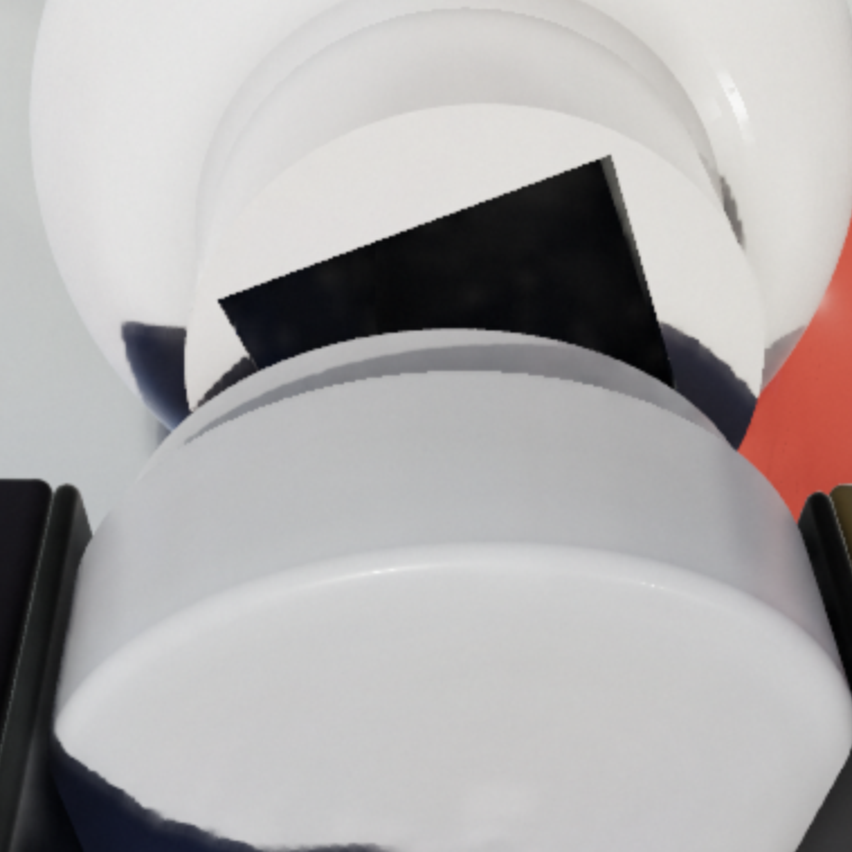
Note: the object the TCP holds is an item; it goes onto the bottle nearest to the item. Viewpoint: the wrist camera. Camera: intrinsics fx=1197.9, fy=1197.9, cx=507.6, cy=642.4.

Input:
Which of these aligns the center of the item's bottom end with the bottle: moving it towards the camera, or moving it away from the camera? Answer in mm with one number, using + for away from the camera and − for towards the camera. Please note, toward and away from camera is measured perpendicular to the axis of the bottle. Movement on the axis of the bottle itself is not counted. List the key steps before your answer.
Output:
Leading end at [445, 584], bottle at [479, 396]
Gap along the axis ≈ 5.2 mm
Pushed straight on, it lands at [441, 526]
Its miss has a component of 125.8 px away from the camera
Scale that way ≈ 13.91 px/mm
Offset = 125.8 / 13.91 = 9.0 mm
So: -9.0
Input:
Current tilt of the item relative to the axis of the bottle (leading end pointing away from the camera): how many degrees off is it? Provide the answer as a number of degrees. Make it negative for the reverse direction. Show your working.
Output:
If it were straight, the item would be seen about 42° from end-on
It's seen about 50° from end-on
Its rear end leans 50 - 42 = 8° away from the camera, so its leading end points towards the camera
So: -8
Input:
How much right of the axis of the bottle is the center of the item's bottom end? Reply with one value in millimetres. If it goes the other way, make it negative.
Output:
-2.9
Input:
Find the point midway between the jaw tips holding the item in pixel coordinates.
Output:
[448, 590]
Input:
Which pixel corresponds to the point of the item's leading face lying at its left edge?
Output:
[130, 611]
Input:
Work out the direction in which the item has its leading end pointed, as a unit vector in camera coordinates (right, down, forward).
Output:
[-0.08, -0.79, 0.60]
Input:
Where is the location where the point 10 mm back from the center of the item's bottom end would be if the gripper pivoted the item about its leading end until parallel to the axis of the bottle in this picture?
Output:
[453, 714]
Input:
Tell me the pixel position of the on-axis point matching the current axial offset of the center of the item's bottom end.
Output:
[486, 452]
